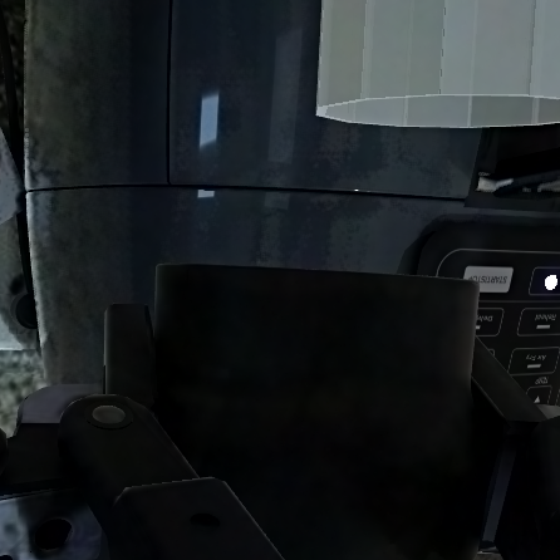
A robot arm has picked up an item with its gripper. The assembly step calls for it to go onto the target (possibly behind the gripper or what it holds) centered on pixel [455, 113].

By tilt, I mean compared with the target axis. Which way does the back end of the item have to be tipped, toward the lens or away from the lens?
Away from the lens
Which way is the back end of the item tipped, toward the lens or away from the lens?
Toward the lens
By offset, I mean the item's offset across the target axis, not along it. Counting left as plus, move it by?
-19.1 mm
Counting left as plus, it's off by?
19.1 mm
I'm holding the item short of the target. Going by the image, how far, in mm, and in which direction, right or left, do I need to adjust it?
19.1 mm, right
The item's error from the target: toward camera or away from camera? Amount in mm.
Toward camera, 6.9 mm.
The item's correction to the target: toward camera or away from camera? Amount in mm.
Away from camera, 6.9 mm.
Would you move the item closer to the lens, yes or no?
No
